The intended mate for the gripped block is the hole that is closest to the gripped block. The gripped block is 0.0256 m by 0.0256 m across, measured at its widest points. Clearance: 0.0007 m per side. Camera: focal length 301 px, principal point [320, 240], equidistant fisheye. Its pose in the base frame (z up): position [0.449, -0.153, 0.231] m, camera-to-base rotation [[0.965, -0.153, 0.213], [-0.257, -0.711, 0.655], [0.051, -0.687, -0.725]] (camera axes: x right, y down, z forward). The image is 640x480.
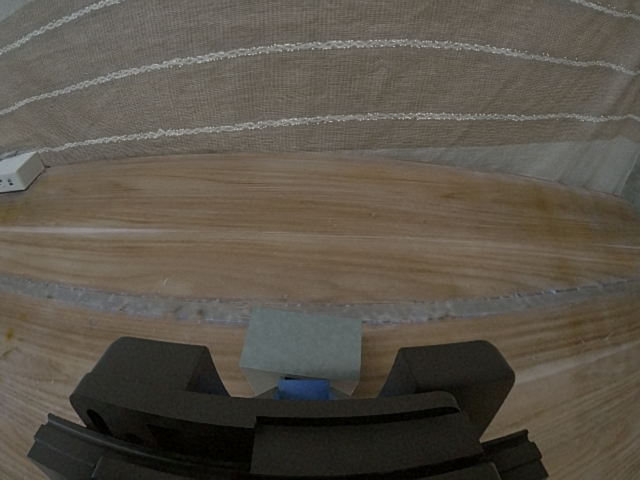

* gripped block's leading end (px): [304, 385]
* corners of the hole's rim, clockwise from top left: [280, 375], [329, 381], [325, 393], [282, 388]
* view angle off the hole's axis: 74 deg
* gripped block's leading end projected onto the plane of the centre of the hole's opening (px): [305, 378]
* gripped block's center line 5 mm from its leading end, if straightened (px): [303, 394]

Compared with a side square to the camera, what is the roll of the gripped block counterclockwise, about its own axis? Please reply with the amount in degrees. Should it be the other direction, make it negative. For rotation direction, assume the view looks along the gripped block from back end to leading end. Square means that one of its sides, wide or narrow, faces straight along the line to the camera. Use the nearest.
1

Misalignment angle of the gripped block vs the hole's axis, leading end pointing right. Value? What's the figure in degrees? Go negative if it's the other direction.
-7

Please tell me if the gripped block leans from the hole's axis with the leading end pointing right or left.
left

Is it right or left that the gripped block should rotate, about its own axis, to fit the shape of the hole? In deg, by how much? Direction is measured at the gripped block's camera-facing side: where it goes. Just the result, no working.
1 deg right

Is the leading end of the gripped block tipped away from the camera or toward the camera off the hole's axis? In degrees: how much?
0 deg

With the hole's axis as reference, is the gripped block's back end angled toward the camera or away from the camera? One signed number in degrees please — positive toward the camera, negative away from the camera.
0

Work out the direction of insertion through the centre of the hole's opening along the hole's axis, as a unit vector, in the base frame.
[0.35, 0.94, 0.00]

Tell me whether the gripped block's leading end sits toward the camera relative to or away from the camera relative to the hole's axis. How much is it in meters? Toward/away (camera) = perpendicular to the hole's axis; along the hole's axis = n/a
Hard to tell from this view: somewhere between 0.0170 m toward and 0.0070 m toward. I'd look again from closer, or from another side.

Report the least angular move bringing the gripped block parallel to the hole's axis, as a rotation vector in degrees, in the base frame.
[-1, 0, -7]

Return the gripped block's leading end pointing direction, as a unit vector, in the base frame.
[0.23, 0.97, 0.01]

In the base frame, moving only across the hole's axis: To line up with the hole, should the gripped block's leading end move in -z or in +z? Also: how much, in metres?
Hard to tell from this view: probably between 0.0200 m -z and 0.0100 m -z. A closer look or another angle would help.
